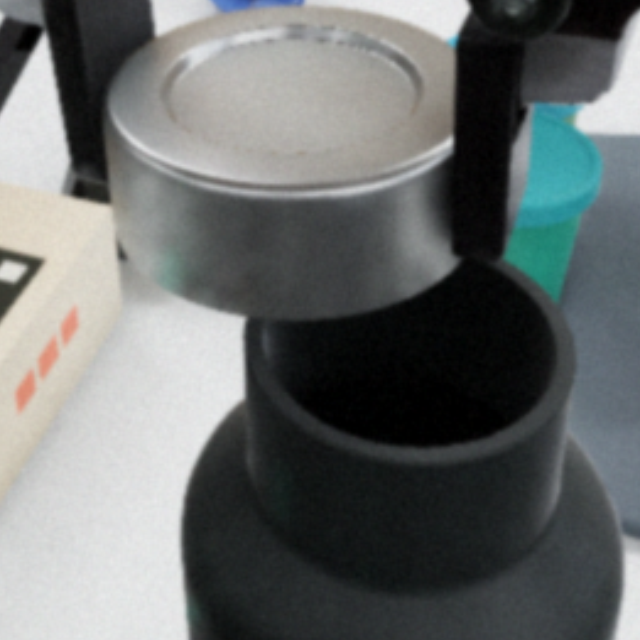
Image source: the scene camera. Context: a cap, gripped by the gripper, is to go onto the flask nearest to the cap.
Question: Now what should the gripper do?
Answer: Swing the cap's upper end 3.5° towards the camera, pivoting on its leading end. Move the cap 17.4 mm right and 15.7 mm towards the camera. Then guide it straight on.
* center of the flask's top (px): [406, 334]
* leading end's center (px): [293, 206]
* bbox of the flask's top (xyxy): [242, 230, 575, 464]
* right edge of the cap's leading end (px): [479, 210]
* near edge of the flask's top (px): [411, 464]
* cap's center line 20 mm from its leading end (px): [291, 95]
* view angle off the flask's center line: 46.6°
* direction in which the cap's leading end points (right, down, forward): [0.07, 0.87, 0.48]
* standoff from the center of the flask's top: 11.1 mm
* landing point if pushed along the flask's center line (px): [294, 261]
